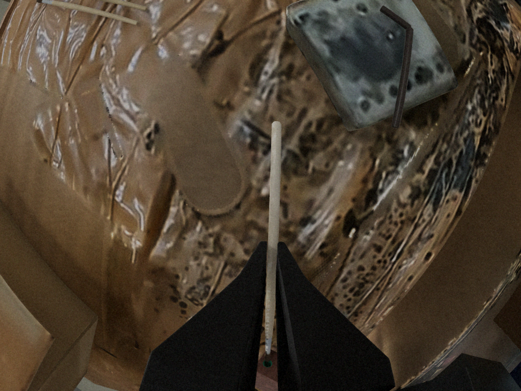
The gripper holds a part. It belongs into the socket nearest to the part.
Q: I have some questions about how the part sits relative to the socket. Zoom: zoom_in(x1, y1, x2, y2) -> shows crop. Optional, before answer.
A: zoom_in(220, 291, 320, 391)
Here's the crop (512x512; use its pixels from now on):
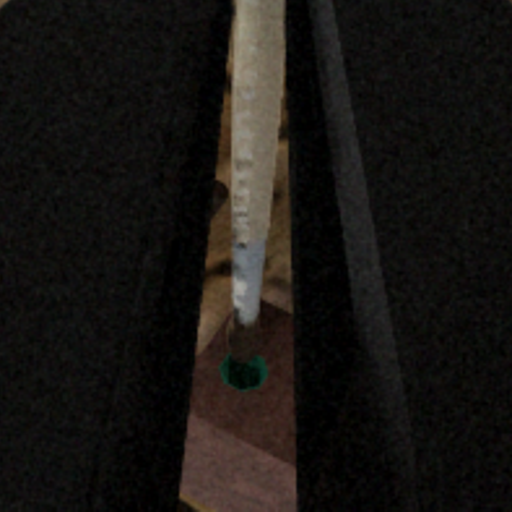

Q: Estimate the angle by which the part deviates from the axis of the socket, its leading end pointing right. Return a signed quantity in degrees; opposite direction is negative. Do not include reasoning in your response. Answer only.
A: 1

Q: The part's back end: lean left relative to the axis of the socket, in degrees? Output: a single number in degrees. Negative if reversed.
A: 1

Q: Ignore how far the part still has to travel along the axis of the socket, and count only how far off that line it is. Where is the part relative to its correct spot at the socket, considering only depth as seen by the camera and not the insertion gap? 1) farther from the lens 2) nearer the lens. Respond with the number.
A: 1

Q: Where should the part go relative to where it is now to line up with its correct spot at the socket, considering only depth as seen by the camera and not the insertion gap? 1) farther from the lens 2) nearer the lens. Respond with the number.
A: 2

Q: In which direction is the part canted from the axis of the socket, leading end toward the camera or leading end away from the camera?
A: Away
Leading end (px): [242, 352]
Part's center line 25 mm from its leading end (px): [246, 290]
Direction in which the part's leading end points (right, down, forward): [0.00, 0.88, 0.47]
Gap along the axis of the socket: 1 mm
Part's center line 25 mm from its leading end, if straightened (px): [249, 286]
